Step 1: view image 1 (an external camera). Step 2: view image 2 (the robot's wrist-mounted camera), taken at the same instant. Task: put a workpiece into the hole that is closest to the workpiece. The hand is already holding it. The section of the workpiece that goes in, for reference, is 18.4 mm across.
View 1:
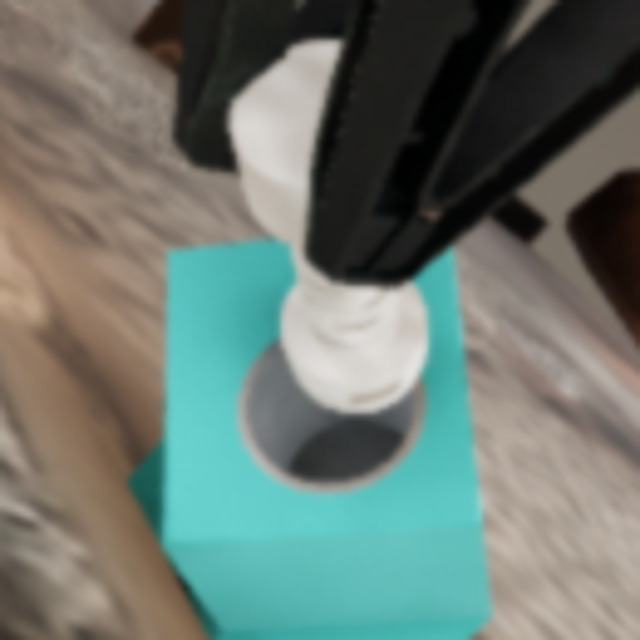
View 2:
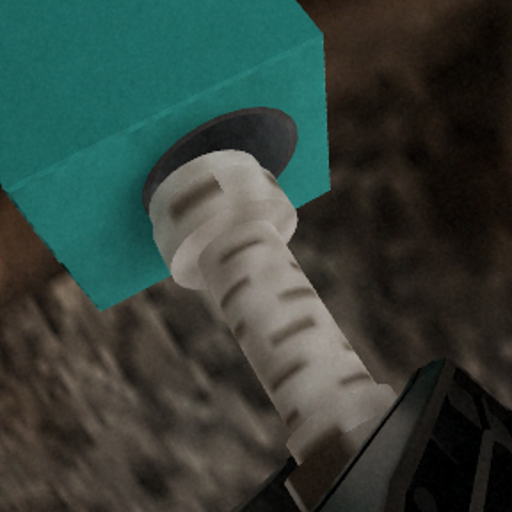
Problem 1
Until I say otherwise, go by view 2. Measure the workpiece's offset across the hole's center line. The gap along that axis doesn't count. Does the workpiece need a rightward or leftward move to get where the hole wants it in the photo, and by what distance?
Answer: Rightward, 4 mm

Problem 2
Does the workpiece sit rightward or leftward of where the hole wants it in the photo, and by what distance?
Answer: Leftward, 4 mm

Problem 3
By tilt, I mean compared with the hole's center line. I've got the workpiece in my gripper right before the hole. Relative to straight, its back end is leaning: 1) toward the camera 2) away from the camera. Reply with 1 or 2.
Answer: 1

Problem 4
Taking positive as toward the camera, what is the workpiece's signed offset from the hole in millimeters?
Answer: +5 mm

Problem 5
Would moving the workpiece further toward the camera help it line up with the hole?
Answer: No
